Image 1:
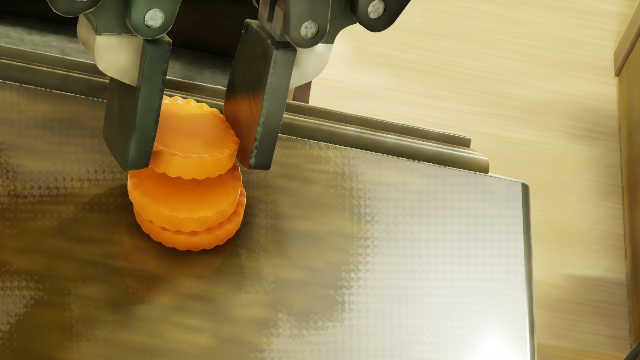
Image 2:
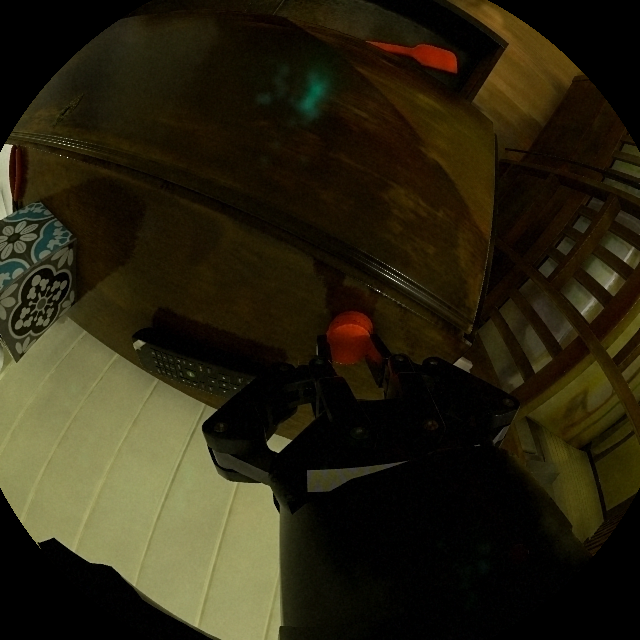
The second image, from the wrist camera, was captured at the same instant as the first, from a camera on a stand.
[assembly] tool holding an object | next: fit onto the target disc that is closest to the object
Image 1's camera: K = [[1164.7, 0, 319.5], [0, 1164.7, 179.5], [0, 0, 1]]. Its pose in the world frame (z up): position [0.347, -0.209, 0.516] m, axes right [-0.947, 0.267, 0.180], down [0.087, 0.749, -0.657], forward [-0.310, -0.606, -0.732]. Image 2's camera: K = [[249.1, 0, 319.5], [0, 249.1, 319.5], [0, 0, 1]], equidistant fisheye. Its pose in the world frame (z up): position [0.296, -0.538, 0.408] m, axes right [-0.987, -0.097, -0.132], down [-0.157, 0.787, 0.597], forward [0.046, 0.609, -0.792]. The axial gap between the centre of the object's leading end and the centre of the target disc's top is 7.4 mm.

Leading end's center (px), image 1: [179, 146]
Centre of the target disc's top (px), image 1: [186, 173]
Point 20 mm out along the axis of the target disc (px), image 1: [193, 124]
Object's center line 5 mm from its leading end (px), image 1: [182, 132]
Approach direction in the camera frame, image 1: [-0.18, 0.66, 0.73]
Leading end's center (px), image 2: [347, 340]
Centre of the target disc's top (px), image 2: [349, 337]
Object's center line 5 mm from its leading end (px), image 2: [348, 344]
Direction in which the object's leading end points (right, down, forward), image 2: [-0.05, -0.43, 0.90]
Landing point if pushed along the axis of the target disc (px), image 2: [347, 333]
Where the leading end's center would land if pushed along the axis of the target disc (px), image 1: [176, 164]
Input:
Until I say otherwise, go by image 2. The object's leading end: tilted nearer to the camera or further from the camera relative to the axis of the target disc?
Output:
Further
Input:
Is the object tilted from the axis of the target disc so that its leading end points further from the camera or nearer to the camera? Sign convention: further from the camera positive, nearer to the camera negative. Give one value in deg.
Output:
11
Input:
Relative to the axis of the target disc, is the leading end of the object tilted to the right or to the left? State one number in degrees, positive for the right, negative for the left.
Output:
-11
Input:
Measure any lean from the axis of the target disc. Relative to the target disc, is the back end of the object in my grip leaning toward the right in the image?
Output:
Yes
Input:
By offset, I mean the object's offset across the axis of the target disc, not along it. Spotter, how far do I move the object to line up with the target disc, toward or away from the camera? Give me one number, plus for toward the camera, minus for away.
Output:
-3.8 mm
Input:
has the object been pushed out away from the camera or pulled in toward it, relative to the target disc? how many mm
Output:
pulled in toward the camera, 3.8 mm
